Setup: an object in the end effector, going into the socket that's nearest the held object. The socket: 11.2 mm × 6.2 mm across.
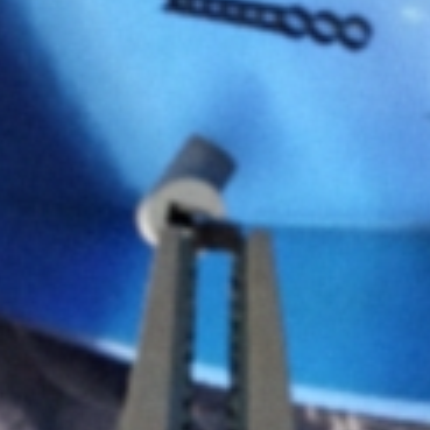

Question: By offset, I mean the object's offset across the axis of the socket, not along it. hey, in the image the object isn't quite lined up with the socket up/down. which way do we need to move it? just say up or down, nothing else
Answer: up
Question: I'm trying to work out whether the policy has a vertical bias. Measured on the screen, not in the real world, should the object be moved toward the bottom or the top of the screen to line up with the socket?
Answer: Top
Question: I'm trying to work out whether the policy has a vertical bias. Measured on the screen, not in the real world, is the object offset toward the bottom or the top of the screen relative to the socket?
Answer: Bottom
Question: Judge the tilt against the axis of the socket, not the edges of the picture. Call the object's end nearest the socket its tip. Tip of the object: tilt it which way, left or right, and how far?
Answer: 10° to the left
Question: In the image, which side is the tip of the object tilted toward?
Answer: Right
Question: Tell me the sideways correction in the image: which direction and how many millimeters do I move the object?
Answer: Left, 4.0 mm
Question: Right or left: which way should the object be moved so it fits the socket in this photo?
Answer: left
